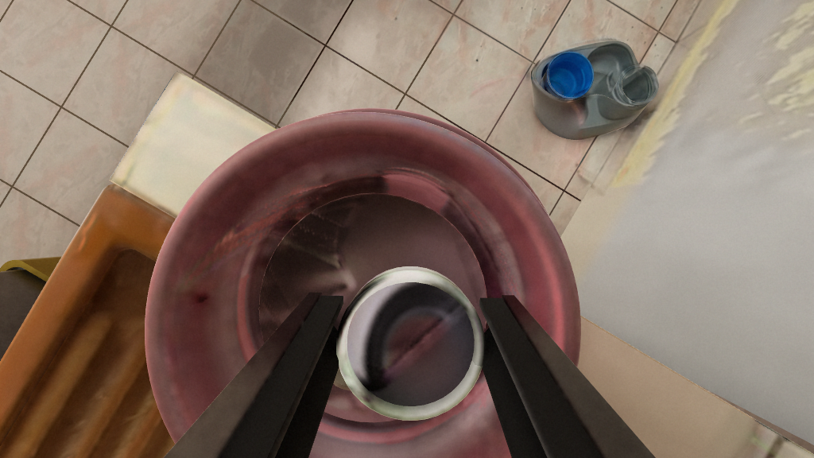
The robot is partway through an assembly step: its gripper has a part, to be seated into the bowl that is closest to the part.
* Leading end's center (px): [410, 330]
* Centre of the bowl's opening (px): [365, 325]
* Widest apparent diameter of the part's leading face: 130 px
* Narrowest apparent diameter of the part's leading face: 128 px
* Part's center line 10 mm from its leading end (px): [410, 340]
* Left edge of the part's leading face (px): [345, 321]
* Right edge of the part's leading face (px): [474, 339]
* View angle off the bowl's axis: 18 deg
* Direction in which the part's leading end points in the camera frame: [0.00, -0.02, 1.00]
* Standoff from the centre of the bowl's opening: 2 mm
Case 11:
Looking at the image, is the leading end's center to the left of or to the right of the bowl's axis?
Right
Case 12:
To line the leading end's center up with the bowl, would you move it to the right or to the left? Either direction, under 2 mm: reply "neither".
Left
